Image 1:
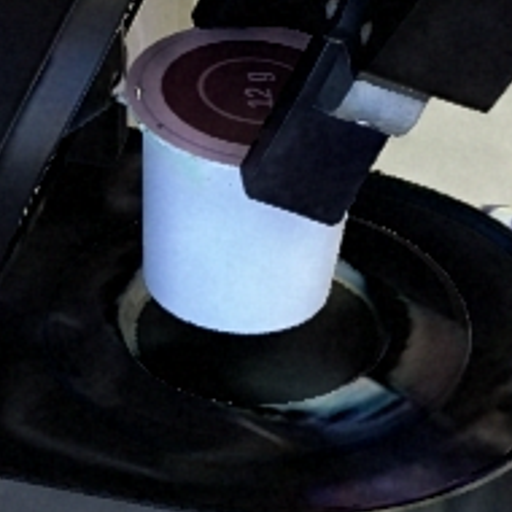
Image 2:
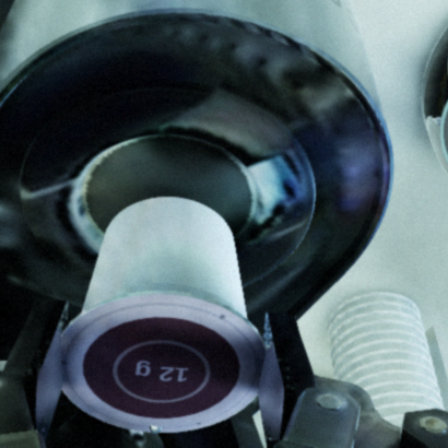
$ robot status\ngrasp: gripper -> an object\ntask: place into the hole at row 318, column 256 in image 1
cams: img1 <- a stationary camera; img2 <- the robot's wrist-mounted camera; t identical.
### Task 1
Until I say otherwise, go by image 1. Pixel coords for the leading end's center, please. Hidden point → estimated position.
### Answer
(236, 281)
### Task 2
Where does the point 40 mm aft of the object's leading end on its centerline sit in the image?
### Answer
(254, 112)
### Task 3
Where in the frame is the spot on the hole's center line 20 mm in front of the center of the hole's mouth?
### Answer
(258, 236)
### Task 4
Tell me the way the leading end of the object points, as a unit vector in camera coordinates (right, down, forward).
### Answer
[-0.09, 0.81, 0.58]
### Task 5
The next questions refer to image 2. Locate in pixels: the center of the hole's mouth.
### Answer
(168, 209)
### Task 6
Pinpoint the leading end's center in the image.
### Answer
(169, 245)
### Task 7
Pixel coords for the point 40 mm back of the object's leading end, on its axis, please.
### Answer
(163, 356)
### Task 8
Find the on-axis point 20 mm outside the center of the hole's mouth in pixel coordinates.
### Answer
(166, 260)
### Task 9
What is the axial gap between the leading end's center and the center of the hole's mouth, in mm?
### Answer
10 mm
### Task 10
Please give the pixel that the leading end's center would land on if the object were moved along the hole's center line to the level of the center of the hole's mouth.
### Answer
(170, 220)
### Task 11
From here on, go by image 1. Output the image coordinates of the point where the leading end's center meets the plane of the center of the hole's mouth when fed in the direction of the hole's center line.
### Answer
(235, 323)
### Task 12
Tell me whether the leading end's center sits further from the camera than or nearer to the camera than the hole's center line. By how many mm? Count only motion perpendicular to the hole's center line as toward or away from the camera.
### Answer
nearer, 2 mm
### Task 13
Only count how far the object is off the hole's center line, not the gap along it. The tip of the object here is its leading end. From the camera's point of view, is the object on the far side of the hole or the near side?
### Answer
The near side
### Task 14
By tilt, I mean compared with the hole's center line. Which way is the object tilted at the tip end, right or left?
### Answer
Left
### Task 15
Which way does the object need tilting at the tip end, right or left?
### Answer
Right
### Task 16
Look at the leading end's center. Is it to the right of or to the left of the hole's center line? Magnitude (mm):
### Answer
left, 4 mm
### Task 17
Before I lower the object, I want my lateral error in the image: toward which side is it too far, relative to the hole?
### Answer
The left.
